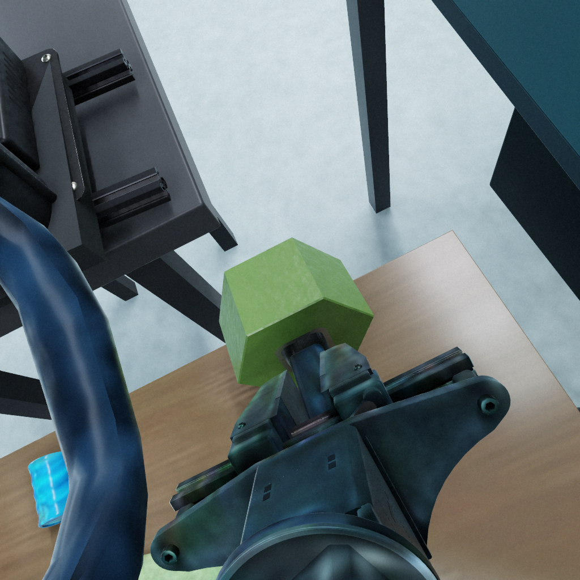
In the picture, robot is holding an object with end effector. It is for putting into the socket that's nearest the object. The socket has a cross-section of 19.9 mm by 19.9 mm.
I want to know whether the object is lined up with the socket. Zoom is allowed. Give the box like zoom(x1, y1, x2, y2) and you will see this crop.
zoom(230, 290, 380, 440)
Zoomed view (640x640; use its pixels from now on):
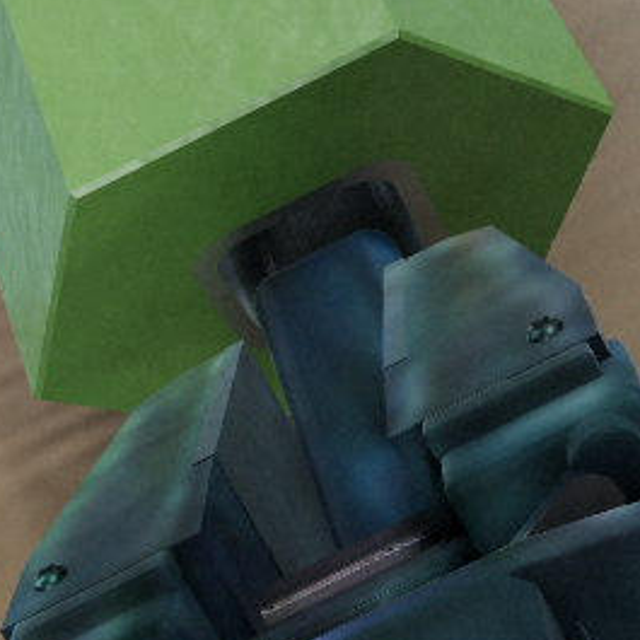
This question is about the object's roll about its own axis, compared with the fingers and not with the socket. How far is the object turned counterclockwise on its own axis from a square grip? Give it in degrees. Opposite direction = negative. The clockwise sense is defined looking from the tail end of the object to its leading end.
-0.8
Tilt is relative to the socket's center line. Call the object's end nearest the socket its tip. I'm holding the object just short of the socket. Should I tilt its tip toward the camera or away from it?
Toward the camera.
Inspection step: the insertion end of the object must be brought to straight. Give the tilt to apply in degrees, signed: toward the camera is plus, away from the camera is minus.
6.3°
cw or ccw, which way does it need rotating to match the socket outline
cw
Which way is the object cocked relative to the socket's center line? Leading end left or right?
right
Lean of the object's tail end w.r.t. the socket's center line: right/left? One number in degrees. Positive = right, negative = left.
-2.7
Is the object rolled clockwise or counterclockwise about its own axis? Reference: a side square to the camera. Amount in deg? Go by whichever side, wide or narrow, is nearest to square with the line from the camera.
9.5° counterclockwise
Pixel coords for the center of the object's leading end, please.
[335, 281]
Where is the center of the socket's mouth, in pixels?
[324, 258]
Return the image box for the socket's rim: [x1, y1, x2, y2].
[207, 168, 433, 341]
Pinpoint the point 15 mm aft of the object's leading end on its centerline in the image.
[379, 399]
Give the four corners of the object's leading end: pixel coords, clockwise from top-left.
[243, 277], [373, 211], [423, 285], [298, 347]
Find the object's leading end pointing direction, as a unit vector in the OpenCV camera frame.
[-0.26, -0.65, 0.71]
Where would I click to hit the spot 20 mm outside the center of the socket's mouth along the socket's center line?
[397, 421]
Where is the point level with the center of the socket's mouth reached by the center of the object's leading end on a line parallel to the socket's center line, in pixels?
[324, 256]
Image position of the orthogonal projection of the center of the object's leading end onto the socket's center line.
[335, 283]
